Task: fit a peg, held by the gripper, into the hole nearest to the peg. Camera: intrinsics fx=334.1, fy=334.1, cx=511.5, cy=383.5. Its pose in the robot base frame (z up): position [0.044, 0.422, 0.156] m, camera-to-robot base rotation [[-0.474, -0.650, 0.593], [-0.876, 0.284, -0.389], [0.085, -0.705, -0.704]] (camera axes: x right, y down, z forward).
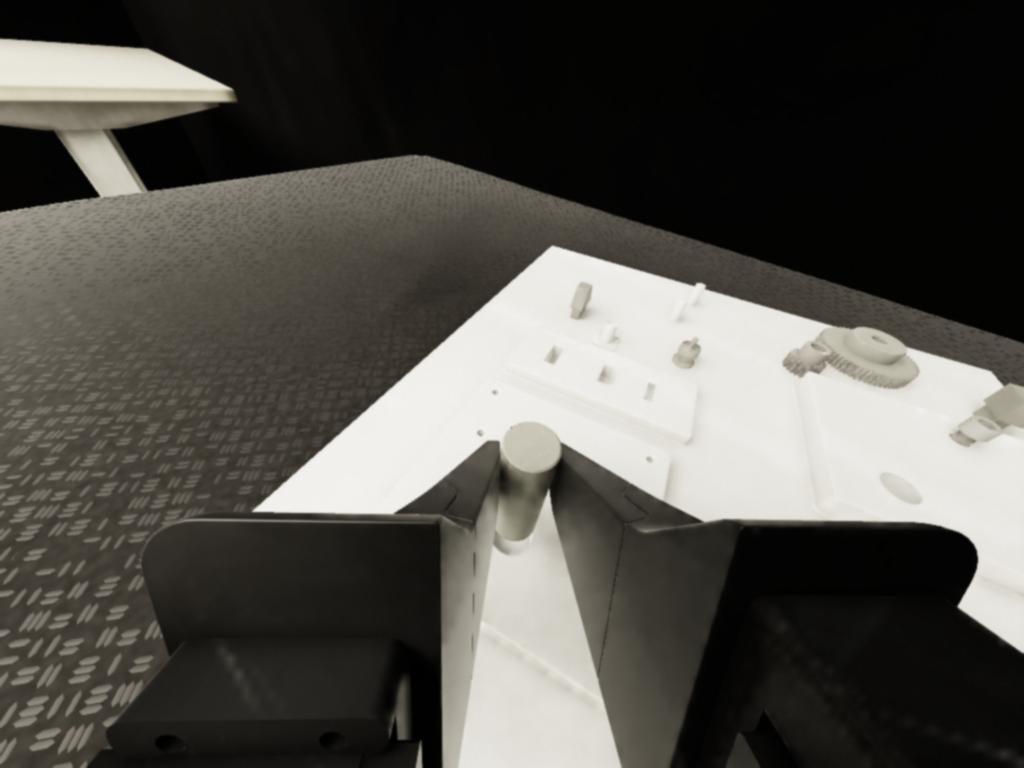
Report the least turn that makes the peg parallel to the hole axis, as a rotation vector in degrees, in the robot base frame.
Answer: [0, 1, 0]
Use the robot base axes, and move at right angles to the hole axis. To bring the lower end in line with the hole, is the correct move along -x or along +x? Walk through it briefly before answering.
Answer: Move right ≈ 0.1 mm, along [-0.65, -0.76, 0.00]
Move farther from the camera ≈ 2.1 mm, along [0.76, -0.65, 0.00]
x: 0.1 × -0.65 + 2.1 × 0.76 = 1.5 mm
Answer: +x
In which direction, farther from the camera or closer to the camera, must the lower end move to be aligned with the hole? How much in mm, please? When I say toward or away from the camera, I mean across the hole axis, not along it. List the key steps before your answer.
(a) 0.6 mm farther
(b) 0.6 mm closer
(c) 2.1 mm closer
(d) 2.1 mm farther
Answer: Lower end at [514, 519], hole at [511, 532]
Gap along the axis ≈ 18.3 mm
Pushed straight in, it lands at [510, 538]
Its miss has a component of 5.2 px closer to the camera
Scale that way ≈ 2.47 px/mm
Offset = 5.2 / 2.47 = 2.1 mm
Answer: d
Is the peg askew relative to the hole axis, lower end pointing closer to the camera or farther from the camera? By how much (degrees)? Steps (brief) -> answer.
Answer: Lower end at [514, 519]
30 mm back along its center line: [523, 480]
If it were straight, that would be at [522, 478]
The difference has a component of 1.3 px closer to the camera
At about 2.91 px/mm, that's 1.3 / 2.91 = 0.4 mm
Its upper end leans asin(0.4 / 30) = 1° that way, so its lower end points farther from the camera
Answer: 1 degree farther
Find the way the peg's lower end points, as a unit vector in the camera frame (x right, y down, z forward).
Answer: [-0.09, 0.69, 0.72]
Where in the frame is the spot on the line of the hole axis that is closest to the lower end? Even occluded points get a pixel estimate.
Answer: [515, 513]
